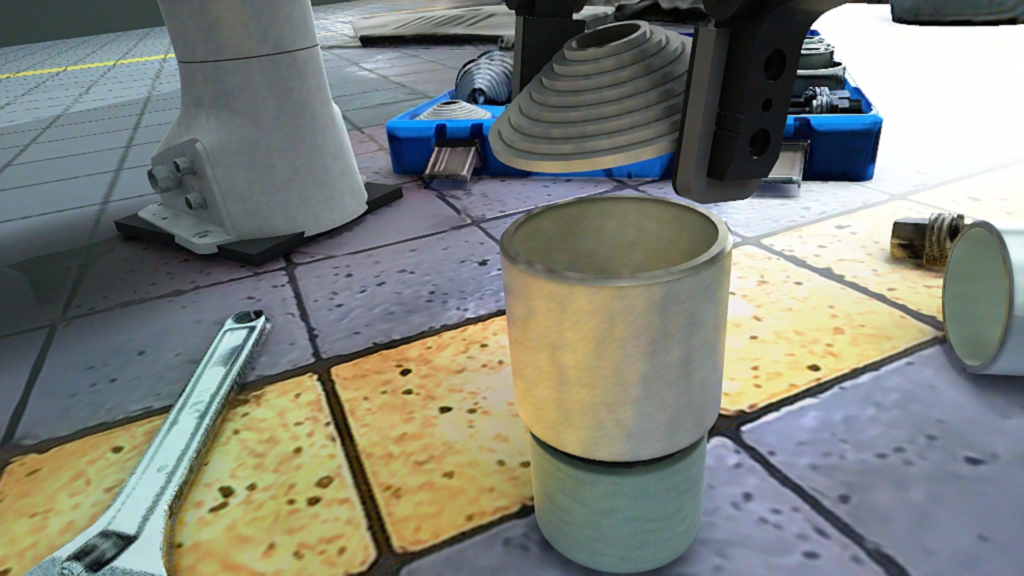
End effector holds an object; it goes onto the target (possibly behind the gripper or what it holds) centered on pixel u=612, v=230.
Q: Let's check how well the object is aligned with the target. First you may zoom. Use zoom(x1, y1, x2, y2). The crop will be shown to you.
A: zoom(380, 0, 830, 450)
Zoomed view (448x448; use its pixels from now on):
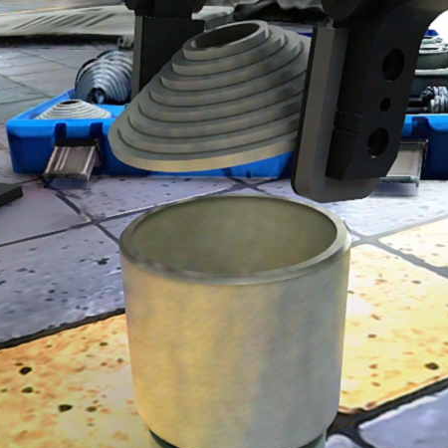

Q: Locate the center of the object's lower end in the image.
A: [238, 110]

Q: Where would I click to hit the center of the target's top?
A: [231, 229]

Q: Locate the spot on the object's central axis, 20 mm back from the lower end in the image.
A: [225, 39]

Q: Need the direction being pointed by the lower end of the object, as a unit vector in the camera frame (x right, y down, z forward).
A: [0.27, 0.81, 0.53]

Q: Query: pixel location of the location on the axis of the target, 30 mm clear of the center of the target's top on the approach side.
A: [230, 130]

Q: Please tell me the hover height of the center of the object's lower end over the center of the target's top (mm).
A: 34.9 mm

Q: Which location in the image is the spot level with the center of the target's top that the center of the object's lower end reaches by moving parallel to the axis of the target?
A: [239, 226]

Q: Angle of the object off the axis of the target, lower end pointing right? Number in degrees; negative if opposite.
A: 10

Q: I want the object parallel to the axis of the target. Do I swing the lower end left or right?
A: Left

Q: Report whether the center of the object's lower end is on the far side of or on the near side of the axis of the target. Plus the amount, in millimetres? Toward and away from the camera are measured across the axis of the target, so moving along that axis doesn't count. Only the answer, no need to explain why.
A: Far side, 2.6 mm

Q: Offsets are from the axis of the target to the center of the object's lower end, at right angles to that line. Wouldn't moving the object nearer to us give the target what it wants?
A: Yes

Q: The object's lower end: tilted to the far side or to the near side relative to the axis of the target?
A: Far side

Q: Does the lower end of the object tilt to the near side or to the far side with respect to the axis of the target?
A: Far side

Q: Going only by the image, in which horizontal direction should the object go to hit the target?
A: Leftward

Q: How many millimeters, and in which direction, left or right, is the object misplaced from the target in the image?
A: 2.4 mm, right
